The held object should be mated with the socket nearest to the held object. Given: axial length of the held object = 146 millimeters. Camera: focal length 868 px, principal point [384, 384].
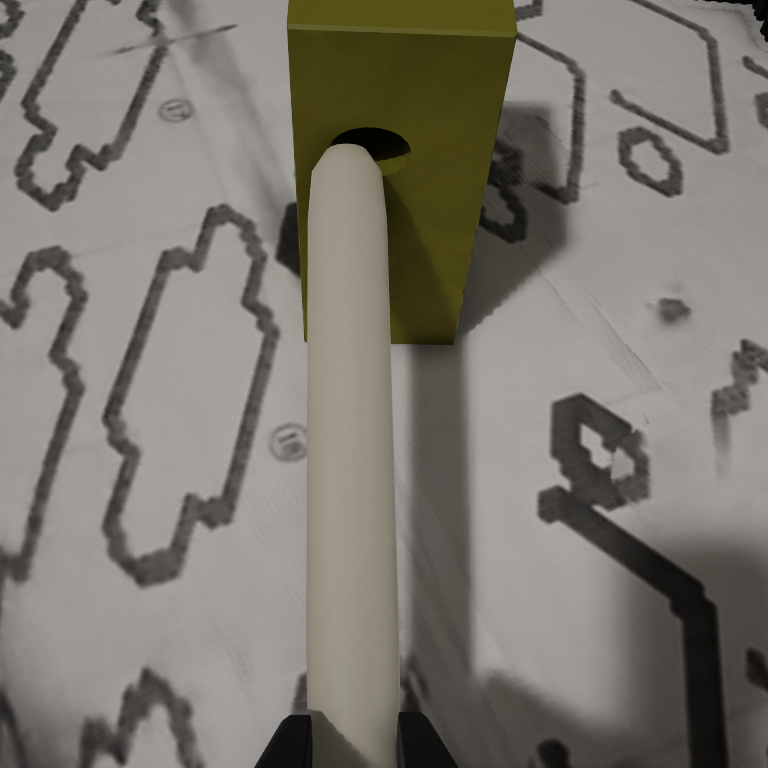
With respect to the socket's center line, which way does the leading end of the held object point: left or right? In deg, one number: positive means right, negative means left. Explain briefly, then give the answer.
Leading end at [346, 153]
50 mm back along its center line: [350, 448]
If it were straight, that would be at [340, 424]
The difference has a component of 10.3 px right
At about 7.4 px/mm, that's 10.3 / 7.4 = 1.4 mm
Its tail end leans asin(1.4 / 50) = 2° that way, so its leading end points left
Final answer: -2
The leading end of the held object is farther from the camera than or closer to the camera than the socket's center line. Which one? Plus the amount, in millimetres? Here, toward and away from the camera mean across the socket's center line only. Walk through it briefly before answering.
Leading end at [346, 153], socket at [369, 153]
Gap along the axis ≈ 2.0 mm
Pushed straight in, it lands at [346, 144]
Its miss has a component of 7.7 px closer to the camera
Scale that way ≈ 4.62 px/mm
Offset = 7.7 / 4.62 = 1.7 mm
Final answer: Closer, 1.7 mm
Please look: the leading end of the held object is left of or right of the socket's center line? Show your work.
Leading end at [346, 153], socket at [369, 153]
Gap along the axis ≈ 2.0 mm
Pushed straight in, it lands at [346, 144]
Its miss has a component of 23.1 px left
Scale that way ≈ 6.12 px/mm
Offset = 23.1 / 6.12 = 3.8 mm
Final answer: Left
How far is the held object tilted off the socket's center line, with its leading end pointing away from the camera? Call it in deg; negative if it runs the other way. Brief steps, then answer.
If it were straight, the held object would be seen about 43° from end-on
It's seen about 53° from end-on
Its tail end leans 53 - 43 = 10° farther from the camera, so its leading end points closer to the camera
Final answer: -10
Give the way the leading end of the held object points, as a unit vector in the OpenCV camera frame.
[-0.03, -0.92, 0.38]
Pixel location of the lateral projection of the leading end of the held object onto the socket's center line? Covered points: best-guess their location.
[369, 161]
